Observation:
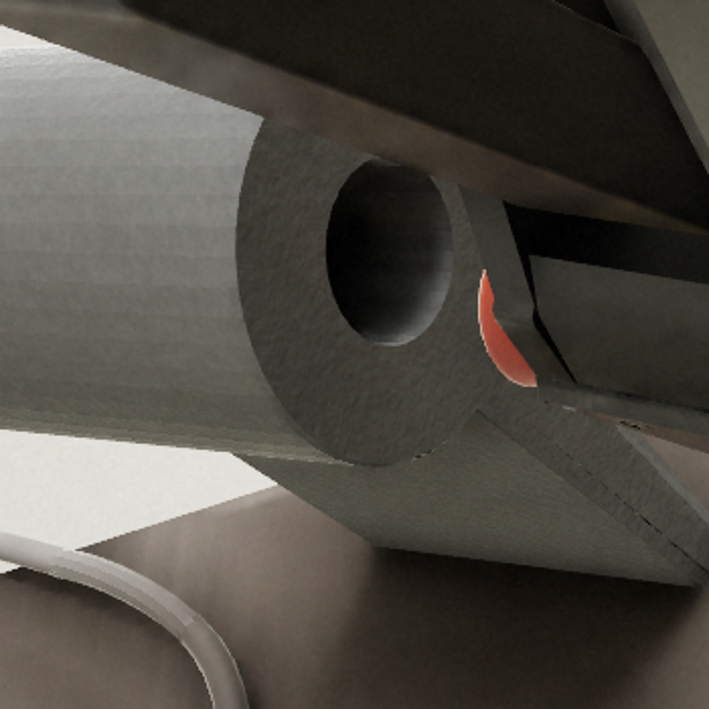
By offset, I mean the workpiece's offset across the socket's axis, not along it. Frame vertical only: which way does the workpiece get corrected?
Toward the top
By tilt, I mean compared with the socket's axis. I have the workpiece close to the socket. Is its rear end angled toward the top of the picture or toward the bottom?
Bottom
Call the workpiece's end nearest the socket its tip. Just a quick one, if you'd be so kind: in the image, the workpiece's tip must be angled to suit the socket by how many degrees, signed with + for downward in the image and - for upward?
+3.8°
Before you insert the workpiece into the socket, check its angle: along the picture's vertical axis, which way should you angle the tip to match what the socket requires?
Down
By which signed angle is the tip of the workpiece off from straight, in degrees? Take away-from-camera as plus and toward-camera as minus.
+2.4°
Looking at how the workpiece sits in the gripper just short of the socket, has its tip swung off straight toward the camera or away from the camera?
Its tip has swung 2.4° away from the camera.
